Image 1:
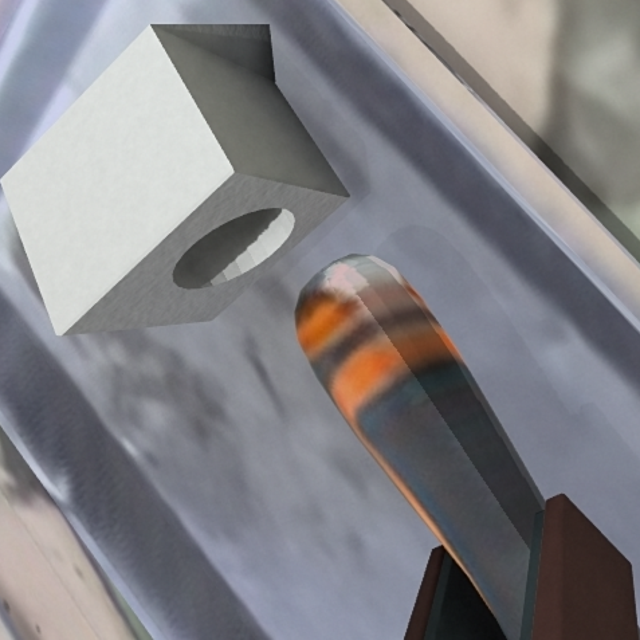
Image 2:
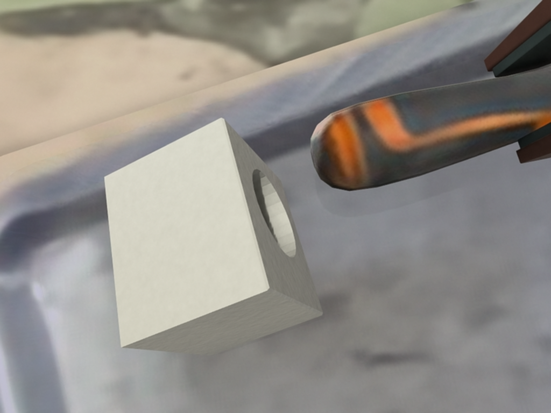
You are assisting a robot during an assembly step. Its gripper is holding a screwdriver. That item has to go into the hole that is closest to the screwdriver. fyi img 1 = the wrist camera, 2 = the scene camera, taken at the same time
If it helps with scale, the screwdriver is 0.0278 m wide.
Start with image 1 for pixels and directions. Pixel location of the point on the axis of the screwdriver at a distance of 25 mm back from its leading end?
(388, 364)
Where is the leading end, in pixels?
(323, 268)
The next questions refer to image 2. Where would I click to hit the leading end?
(312, 159)
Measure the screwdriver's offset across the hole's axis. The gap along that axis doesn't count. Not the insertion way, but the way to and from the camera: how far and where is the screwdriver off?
10.3 mm too far from the camera
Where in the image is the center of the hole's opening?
(275, 212)
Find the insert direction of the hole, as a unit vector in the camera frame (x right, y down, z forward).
[-0.89, 0.39, 0.23]
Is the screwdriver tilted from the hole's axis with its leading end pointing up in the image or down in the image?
Up
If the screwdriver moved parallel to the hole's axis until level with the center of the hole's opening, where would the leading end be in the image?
(268, 179)
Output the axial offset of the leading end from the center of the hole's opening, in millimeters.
16.4
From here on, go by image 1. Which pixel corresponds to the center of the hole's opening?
(236, 249)
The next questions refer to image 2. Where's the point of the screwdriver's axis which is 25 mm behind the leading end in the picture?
(387, 140)
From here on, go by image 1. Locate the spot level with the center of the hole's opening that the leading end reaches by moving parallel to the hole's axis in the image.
(289, 211)
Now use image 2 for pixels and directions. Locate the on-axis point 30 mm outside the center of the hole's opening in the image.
(364, 173)
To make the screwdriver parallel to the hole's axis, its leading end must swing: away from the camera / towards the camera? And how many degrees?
11° away
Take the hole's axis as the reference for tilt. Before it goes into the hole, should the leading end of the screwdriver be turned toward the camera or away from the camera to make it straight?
away
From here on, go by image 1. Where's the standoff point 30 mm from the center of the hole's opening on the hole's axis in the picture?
(298, 362)
